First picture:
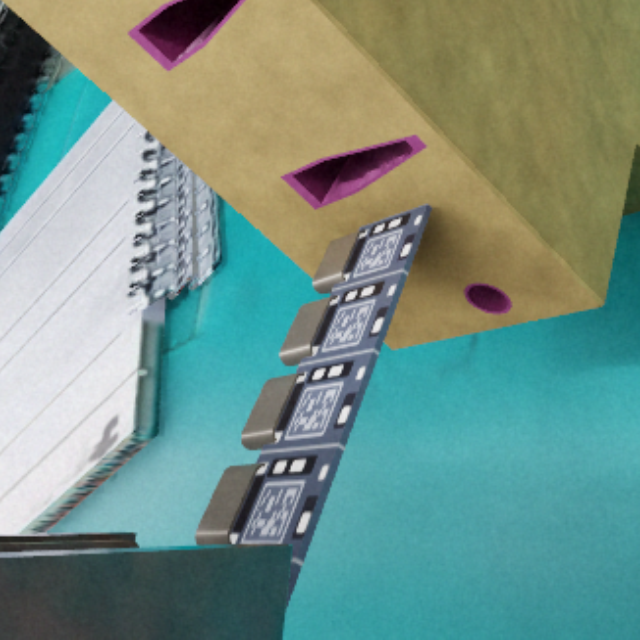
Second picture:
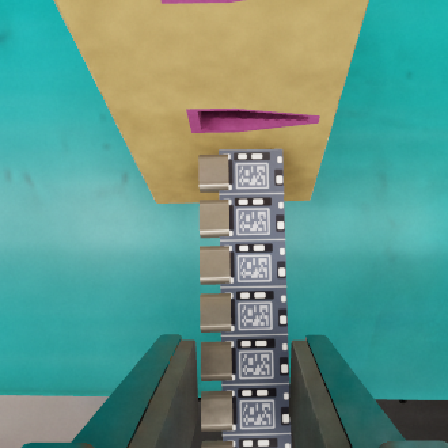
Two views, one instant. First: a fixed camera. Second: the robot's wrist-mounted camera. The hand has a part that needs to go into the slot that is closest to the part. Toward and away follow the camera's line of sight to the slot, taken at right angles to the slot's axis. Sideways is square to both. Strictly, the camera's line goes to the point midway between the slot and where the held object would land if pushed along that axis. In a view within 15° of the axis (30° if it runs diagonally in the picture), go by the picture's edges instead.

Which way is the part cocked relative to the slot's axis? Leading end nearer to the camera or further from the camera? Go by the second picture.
nearer
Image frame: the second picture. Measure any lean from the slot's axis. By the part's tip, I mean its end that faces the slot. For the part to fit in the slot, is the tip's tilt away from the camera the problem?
No
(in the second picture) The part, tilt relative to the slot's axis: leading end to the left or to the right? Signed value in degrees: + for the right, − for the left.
0
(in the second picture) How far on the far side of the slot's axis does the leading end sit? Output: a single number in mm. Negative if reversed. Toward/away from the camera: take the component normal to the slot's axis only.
9.7
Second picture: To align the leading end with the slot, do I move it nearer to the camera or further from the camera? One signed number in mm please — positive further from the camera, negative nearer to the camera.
-9.7
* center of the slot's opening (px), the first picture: (355, 168)
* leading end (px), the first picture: (384, 220)
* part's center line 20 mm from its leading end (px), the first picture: (332, 349)
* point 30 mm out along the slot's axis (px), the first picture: (243, 363)
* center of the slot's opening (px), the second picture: (254, 120)
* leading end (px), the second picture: (241, 150)
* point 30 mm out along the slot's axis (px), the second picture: (258, 256)
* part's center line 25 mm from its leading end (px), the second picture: (244, 254)
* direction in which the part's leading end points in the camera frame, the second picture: [-0.04, -1.00, 0.09]
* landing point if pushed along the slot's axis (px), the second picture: (241, 148)
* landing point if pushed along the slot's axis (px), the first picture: (386, 217)
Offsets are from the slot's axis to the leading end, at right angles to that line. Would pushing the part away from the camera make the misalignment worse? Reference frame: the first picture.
Yes
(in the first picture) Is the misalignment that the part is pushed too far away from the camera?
Yes
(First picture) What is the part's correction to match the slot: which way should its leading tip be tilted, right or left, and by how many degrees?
Right, 4 degrees
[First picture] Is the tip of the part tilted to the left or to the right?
The tip is tilted to the left.
